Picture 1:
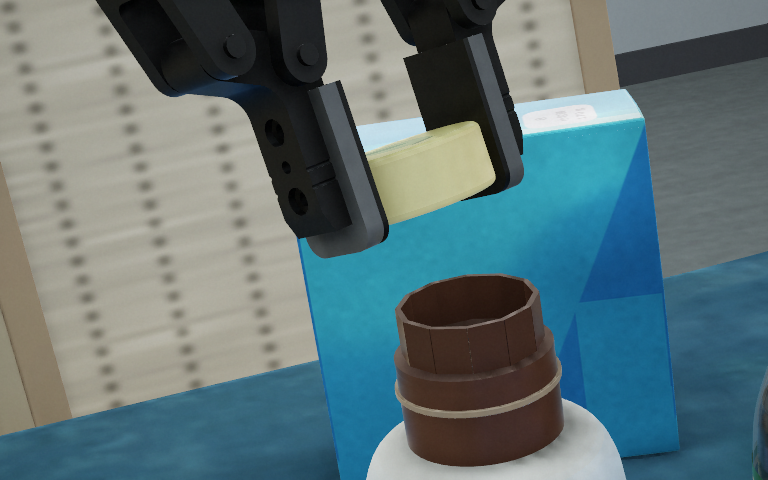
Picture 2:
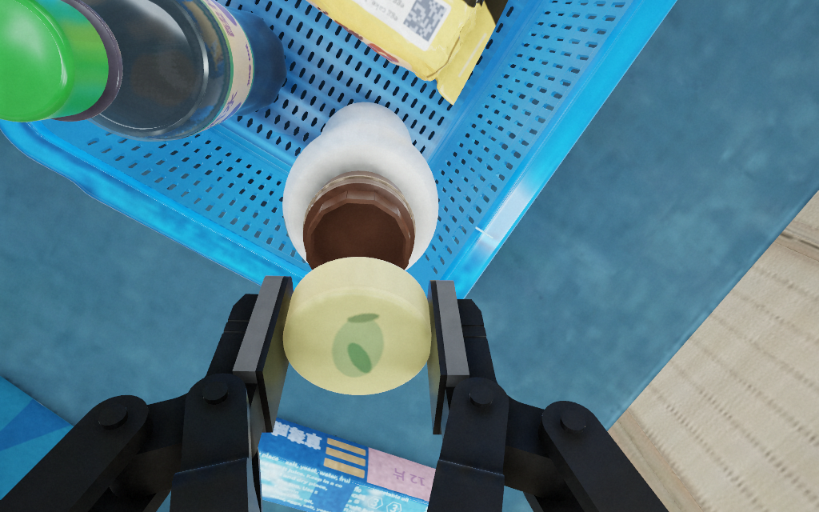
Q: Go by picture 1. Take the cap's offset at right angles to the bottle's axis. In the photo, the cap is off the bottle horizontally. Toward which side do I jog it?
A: The right side
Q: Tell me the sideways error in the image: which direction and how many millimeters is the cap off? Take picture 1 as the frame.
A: Left, 8.3 mm
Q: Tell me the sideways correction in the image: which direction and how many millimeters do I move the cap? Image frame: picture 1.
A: Right, 8.3 mm
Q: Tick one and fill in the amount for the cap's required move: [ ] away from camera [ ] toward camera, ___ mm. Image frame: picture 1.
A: Toward camera, 7.0 mm
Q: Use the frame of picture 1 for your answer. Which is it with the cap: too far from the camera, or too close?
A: Too far from the camera, 7.0 mm.
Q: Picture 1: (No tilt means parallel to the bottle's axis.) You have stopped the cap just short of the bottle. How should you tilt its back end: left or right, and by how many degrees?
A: Right, 9.9°
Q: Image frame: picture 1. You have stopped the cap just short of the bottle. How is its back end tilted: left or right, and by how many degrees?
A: Left, 9.9°
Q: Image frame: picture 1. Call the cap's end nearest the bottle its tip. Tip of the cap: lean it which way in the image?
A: Left
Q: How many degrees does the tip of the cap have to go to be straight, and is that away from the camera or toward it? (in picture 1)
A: 12.2°, away from the camera
